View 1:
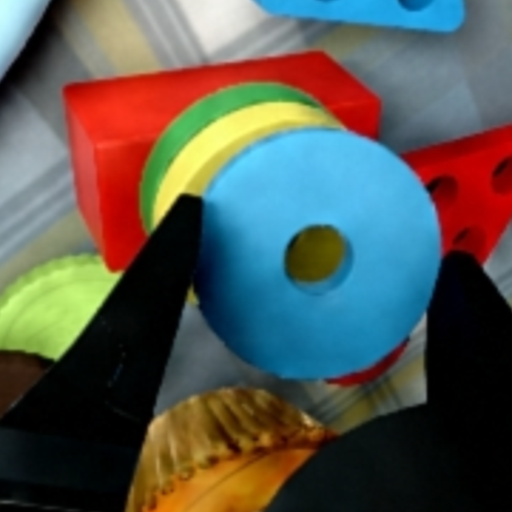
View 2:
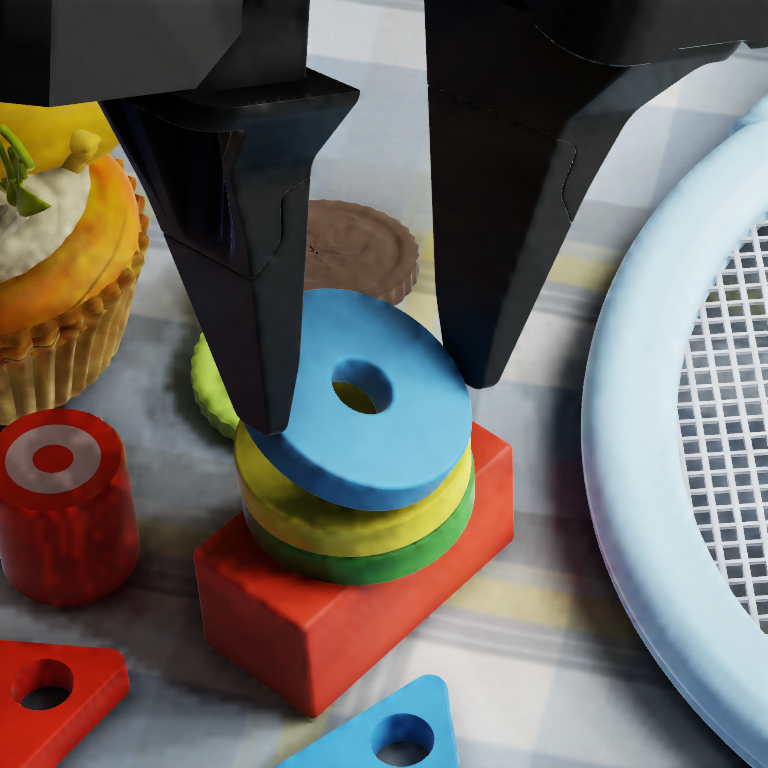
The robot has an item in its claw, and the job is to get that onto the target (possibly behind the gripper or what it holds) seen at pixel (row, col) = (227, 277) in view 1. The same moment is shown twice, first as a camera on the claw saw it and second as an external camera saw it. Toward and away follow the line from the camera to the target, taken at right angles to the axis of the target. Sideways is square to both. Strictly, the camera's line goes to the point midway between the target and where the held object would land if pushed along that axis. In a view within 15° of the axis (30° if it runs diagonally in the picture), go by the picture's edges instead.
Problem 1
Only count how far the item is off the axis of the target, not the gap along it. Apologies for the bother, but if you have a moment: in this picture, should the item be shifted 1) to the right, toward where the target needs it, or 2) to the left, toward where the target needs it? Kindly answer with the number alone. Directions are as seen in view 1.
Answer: 2
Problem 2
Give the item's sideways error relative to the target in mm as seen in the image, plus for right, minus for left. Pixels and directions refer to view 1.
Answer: +2.3 mm
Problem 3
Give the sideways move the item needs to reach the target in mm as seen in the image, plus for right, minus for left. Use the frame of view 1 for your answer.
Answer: -2.3 mm
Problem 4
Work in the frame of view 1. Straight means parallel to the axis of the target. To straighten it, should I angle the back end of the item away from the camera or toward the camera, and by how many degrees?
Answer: Away from the camera, 26 degrees
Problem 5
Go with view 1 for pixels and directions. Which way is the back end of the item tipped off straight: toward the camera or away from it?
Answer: The back end is tipped toward the camera.
